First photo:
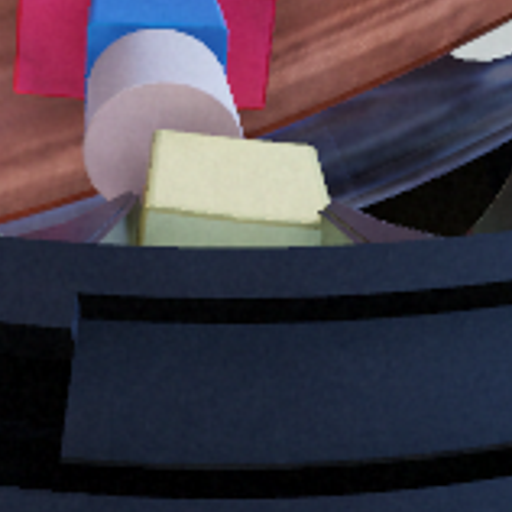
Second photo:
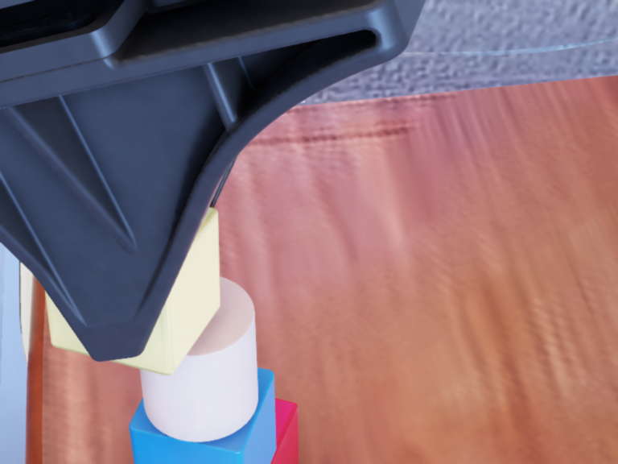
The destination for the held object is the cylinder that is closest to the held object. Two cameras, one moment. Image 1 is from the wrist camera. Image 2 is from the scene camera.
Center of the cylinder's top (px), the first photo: (164, 153)
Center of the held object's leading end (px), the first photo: (222, 209)
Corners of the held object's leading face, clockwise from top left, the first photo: (151, 126), (317, 143), (290, 283), (133, 268)
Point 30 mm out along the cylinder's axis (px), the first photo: (175, 239)
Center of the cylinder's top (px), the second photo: (194, 313)
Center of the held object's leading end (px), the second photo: (137, 326)
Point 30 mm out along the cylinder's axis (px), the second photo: (186, 216)
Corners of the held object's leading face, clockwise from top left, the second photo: (105, 277), (223, 305), (172, 379), (48, 347)
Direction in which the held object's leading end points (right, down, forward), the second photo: [-0.01, 0.82, 0.57]
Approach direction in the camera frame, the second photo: [0.01, 0.76, 0.65]
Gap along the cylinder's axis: 3.0 mm
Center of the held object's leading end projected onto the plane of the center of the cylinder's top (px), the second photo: (138, 335)
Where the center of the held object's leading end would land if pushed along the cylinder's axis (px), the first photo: (221, 201)
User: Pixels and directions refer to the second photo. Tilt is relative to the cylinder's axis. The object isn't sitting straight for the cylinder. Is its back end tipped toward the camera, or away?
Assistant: Away
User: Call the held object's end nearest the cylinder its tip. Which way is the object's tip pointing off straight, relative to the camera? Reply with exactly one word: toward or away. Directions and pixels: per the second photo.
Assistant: toward
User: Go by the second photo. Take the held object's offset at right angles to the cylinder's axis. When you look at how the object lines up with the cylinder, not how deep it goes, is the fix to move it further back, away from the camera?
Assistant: Yes
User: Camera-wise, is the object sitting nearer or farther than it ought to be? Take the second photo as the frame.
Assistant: nearer
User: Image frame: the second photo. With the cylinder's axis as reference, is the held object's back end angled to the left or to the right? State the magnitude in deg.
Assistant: Right, 2 degrees
